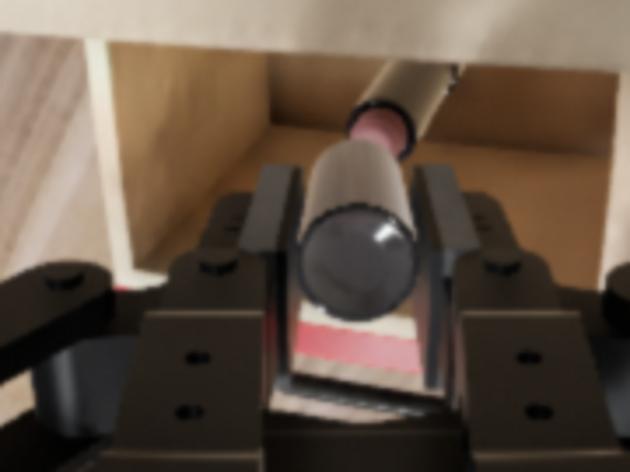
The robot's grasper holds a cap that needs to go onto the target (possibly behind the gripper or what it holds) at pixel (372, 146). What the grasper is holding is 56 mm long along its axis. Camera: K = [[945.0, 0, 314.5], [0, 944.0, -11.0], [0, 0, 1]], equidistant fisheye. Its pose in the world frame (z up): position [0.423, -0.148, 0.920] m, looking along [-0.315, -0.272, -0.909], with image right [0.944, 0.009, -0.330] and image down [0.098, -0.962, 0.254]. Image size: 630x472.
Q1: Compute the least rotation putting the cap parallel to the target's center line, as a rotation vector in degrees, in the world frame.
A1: [16, -16, 0]

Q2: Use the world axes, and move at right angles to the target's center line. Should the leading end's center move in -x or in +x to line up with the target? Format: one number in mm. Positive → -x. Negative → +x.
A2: 0.3

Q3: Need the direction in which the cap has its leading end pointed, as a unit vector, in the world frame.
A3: [-0.28, -0.27, -0.92]

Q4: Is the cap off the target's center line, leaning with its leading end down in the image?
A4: yes

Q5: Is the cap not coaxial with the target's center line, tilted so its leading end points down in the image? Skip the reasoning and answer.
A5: yes

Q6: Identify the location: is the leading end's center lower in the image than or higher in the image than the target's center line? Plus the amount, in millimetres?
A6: lower, 2.9 mm

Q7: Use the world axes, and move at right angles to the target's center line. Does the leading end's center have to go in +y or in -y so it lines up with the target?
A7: +y

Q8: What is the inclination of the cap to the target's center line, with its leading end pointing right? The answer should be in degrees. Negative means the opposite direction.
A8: -16

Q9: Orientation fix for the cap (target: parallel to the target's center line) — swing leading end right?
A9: yes

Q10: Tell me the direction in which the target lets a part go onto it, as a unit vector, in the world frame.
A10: [0.00, 0.00, -1.00]
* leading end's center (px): [356, 184]
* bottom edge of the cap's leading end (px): [355, 228]
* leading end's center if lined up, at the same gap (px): [354, 171]
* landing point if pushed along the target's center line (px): [373, 158]
